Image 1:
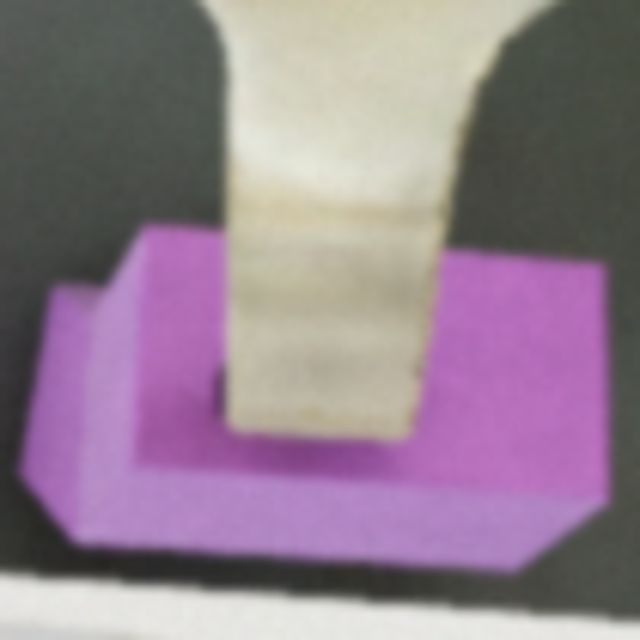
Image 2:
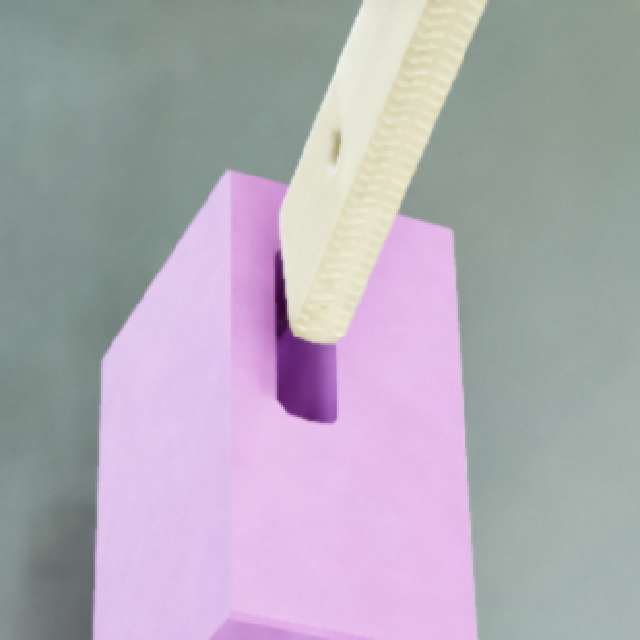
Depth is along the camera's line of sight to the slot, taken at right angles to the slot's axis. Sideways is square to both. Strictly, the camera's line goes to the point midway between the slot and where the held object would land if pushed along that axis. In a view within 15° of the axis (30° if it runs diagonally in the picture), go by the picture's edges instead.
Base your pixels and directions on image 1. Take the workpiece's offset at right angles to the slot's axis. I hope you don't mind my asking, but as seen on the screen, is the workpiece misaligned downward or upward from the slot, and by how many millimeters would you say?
Downward, 3.9 mm

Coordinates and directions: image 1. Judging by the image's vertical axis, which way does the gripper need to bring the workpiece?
Up

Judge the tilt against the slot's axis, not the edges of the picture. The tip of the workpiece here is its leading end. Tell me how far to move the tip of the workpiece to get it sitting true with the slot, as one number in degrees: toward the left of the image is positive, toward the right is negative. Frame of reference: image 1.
11°

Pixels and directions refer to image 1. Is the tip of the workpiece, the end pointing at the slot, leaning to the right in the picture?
Yes

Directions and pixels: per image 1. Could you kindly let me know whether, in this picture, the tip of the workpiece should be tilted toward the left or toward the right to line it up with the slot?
The tip should be tilted toward the left.

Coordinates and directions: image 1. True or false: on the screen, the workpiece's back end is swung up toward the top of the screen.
False
